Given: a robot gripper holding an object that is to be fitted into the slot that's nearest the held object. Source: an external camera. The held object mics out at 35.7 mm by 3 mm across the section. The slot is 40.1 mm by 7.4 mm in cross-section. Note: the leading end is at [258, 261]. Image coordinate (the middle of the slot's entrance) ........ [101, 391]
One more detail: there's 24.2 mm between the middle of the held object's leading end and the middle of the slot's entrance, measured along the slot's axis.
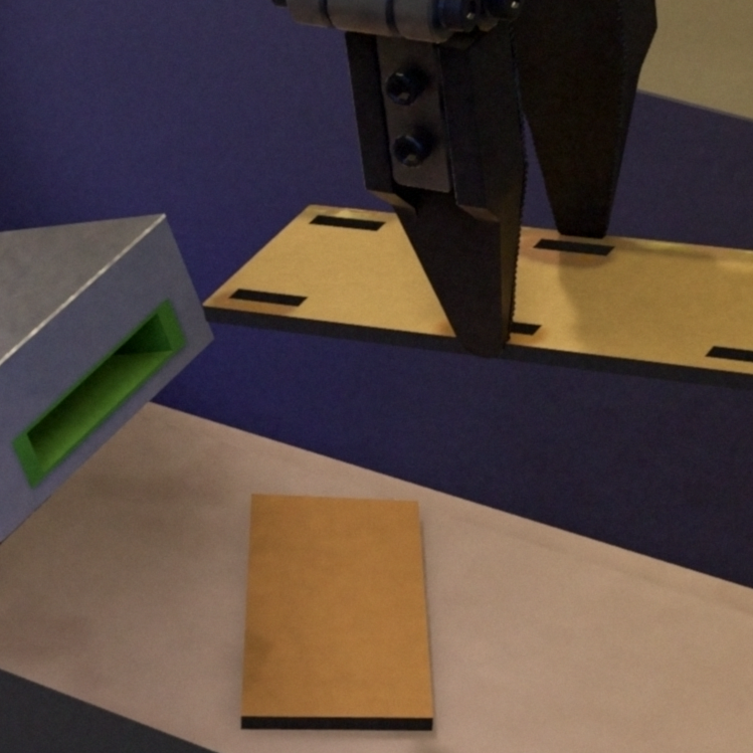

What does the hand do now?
Swing the object's back end 10 degrees up in the image and 6 degrees towards the camera, pivoting on its leading end. Move the object 19 mm down in the image and 14 mm towards the camera. Then guide it straight in.

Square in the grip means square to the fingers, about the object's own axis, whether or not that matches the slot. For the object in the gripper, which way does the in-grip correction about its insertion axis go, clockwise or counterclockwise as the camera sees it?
counterclockwise

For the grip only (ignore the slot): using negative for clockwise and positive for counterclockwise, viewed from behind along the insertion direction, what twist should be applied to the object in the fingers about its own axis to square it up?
2°
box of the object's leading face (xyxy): [201, 204, 313, 321]
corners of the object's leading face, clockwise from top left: [201, 305], [310, 204], [313, 220], [204, 321]
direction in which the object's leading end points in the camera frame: [-0.85, -0.13, 0.51]
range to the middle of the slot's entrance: 57.1 cm
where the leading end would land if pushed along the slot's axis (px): [144, 273]
